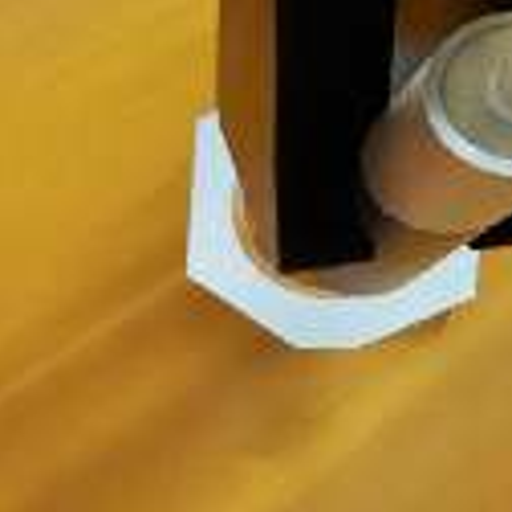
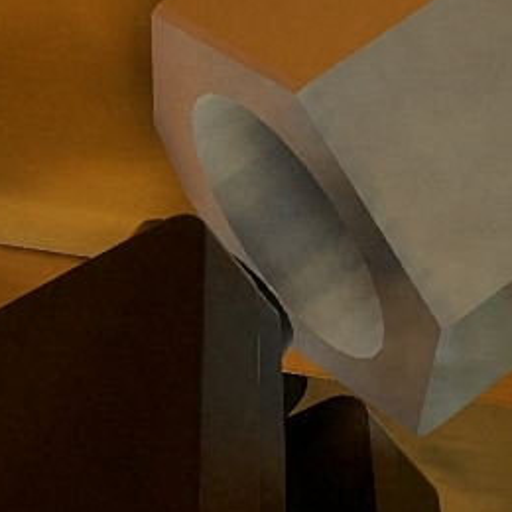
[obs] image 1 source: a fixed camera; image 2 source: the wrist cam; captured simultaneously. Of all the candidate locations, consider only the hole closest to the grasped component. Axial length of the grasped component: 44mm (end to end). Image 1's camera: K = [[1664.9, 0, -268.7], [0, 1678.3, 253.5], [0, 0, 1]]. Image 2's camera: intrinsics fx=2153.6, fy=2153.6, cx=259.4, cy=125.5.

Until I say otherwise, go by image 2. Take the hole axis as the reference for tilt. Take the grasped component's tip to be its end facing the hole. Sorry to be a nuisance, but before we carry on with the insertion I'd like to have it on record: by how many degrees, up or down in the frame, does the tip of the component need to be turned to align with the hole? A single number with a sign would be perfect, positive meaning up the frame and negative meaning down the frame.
-17°
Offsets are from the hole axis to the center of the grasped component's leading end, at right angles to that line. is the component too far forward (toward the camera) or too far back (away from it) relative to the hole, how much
too far back, 3 mm
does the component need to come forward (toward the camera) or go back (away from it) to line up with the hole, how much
forward, 3 mm
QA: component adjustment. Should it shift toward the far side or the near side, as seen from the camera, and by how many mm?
Near side, 3 mm
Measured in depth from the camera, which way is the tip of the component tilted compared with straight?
Away from the camera
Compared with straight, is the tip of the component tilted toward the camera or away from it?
The tip is tilted 6° away from the camera.
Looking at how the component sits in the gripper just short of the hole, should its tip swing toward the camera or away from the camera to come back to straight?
Its tip should swing 6° toward the camera.
